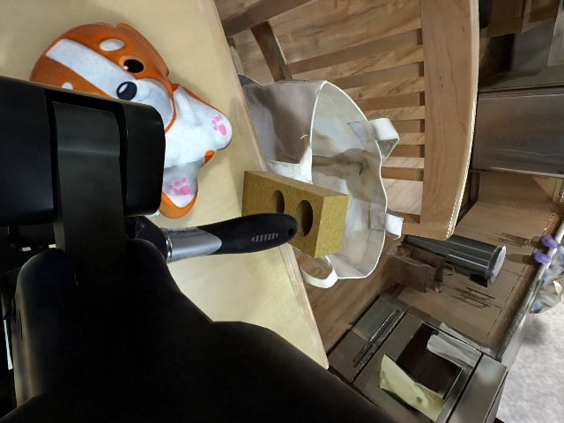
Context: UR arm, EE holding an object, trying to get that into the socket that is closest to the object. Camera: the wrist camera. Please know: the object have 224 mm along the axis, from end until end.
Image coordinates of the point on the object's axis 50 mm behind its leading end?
[248, 234]
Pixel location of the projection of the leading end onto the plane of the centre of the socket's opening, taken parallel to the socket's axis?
[306, 225]
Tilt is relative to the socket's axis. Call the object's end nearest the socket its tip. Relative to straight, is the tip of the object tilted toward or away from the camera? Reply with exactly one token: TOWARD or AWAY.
AWAY
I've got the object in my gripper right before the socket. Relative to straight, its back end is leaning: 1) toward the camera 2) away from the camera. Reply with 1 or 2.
1
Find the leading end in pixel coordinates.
[297, 227]
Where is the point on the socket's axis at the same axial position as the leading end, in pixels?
[294, 219]
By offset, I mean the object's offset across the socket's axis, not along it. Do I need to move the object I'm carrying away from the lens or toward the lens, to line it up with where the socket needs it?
I need to move it away from the lens.
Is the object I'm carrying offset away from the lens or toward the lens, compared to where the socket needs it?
It's offset toward the lens.
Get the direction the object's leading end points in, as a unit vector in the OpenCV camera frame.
[0.75, -0.08, 0.65]
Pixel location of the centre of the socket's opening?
[303, 218]
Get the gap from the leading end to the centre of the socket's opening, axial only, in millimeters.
11 mm
